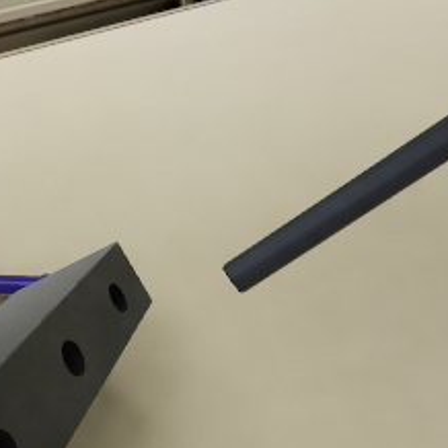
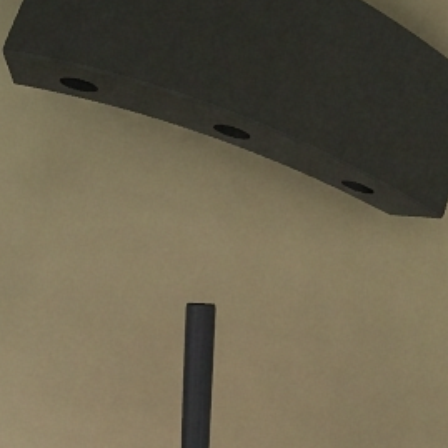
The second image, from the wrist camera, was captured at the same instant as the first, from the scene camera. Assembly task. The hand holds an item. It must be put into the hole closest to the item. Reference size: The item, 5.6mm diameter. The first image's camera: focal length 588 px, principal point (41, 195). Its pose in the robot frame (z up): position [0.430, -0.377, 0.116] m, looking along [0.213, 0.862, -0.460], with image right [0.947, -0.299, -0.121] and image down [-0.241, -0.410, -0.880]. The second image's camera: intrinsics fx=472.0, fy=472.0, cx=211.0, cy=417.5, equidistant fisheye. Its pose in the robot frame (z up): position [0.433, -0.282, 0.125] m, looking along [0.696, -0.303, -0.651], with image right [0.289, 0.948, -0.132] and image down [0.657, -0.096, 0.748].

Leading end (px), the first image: (231, 280)
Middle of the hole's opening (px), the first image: (73, 358)
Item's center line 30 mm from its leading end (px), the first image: (397, 171)
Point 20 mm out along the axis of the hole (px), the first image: (165, 321)
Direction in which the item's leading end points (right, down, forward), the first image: [-0.76, 0.59, 0.27]
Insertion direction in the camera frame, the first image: [-0.76, 0.45, 0.47]
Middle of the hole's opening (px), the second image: (231, 132)
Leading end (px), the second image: (200, 303)
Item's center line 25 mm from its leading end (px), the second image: (195, 434)
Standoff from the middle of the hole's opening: 32.6 mm
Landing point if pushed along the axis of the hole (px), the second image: (252, 138)
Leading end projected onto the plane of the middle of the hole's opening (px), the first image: (77, 344)
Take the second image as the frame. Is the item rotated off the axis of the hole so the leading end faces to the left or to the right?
Left
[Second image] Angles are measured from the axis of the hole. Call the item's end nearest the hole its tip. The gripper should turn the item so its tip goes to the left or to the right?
So the tip goes to the right.
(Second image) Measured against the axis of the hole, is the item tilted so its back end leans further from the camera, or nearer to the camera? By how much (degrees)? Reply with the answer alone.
Nearer, 4 degrees
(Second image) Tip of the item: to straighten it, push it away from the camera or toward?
Toward
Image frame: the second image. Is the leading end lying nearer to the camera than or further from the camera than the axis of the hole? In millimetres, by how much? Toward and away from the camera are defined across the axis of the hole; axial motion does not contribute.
Further, 0.1 mm
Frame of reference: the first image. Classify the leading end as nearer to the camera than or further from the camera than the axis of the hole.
Further
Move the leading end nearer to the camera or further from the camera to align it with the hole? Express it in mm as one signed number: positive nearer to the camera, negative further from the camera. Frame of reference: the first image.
3.3
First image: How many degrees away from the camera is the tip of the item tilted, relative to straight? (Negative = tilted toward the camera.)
-10°
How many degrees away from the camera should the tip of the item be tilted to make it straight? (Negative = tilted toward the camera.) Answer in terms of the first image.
10°
